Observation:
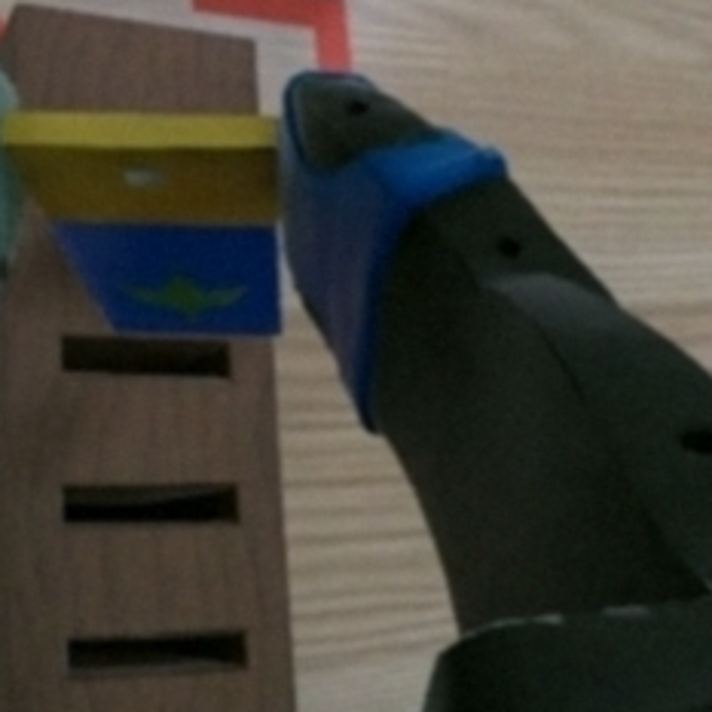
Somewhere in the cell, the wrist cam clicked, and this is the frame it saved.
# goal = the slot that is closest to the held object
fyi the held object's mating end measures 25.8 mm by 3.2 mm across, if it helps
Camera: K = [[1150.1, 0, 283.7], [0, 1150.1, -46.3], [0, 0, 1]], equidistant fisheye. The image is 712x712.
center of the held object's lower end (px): [198, 325]
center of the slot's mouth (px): [145, 358]
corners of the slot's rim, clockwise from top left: [58, 333], [228, 342], [230, 380], [58, 374]
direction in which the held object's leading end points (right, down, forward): [0.01, 0.53, 0.85]
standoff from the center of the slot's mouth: 12.9 mm
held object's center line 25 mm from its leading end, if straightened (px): [266, 288]
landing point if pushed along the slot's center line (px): [169, 340]

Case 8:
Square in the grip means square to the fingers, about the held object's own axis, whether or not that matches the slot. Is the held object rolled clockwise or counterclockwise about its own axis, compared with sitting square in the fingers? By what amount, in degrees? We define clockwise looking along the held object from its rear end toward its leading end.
1 degree clockwise

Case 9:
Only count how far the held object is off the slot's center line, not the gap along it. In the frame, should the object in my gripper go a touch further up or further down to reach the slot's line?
down

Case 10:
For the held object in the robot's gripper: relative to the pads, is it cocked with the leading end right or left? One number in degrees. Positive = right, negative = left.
2

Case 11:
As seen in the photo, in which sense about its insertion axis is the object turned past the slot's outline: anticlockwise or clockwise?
clockwise

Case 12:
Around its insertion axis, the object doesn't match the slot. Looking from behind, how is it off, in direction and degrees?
Clockwise by 5°

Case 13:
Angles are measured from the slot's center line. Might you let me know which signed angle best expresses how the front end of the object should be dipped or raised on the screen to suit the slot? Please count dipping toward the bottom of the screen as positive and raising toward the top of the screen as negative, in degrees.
-14°

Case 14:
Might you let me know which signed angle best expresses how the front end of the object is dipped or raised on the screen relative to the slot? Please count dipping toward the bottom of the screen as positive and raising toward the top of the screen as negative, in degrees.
+14°

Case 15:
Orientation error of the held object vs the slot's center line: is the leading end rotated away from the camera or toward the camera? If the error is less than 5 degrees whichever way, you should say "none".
away

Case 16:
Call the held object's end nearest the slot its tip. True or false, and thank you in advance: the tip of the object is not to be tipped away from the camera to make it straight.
True

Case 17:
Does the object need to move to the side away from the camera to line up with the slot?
No
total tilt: 26 degrees
